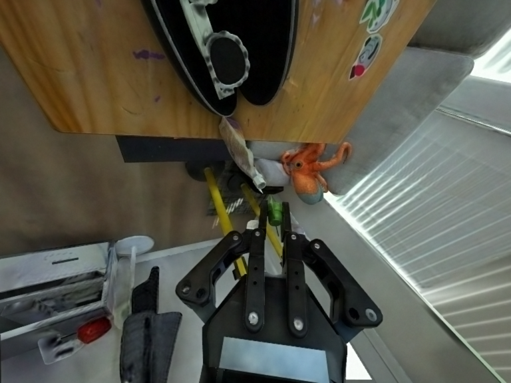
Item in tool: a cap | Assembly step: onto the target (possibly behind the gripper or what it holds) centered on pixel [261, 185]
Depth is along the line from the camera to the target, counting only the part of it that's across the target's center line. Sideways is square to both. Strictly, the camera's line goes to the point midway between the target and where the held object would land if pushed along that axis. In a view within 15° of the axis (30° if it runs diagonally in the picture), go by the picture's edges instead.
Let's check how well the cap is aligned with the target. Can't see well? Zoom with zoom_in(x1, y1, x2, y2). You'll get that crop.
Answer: zoom_in(220, 160, 320, 260)
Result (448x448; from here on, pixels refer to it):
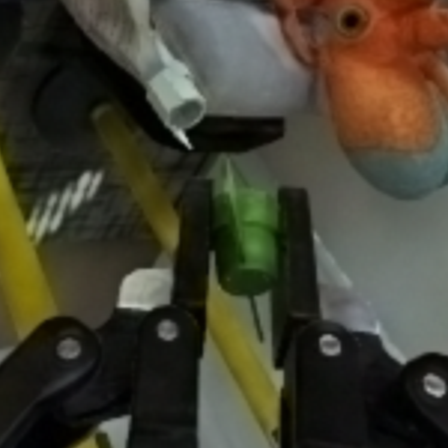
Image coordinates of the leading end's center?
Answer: (241, 210)
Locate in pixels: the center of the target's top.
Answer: (186, 114)
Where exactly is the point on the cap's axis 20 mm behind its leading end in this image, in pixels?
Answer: (248, 284)
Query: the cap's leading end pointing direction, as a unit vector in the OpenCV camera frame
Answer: [0.01, -0.75, 0.66]
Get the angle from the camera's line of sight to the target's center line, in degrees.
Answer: 53.5°
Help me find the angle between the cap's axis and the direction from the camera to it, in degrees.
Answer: 55.0°
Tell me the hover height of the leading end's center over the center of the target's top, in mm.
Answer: 30.3 mm
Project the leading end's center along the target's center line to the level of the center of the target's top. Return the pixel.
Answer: (186, 125)
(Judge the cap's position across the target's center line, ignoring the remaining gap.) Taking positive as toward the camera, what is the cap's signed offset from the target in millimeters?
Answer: -3.9 mm
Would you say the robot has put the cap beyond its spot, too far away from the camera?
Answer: Yes
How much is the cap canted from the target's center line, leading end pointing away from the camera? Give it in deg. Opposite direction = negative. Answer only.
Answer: 11.3
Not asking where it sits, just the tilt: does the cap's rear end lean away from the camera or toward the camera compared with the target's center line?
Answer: toward
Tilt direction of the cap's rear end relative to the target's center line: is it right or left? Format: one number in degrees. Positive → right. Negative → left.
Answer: -23.1
